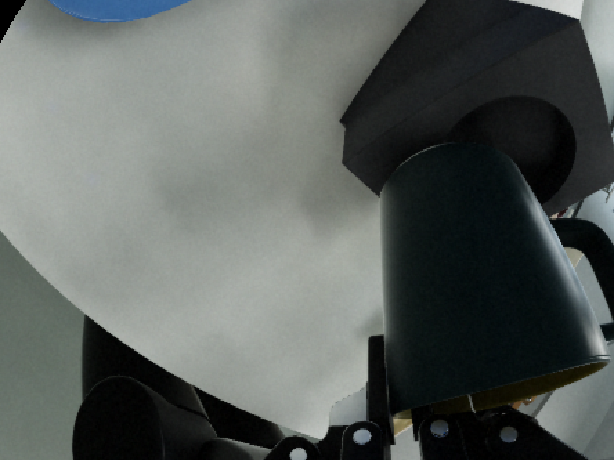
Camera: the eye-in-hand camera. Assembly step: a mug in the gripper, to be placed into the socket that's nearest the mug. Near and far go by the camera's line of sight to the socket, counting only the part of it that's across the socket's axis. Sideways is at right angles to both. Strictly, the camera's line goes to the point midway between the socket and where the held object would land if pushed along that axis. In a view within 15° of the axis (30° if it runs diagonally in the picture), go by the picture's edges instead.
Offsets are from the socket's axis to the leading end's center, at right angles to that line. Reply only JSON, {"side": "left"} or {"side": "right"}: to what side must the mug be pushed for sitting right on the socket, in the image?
{"side": "right"}

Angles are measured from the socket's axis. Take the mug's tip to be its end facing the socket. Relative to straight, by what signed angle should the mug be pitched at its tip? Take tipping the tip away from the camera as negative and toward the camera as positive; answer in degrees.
-5.2°

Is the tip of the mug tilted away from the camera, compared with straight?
No

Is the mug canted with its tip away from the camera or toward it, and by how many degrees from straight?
Tip toward the camera, 5.2°

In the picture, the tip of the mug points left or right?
right

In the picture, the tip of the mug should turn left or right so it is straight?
left
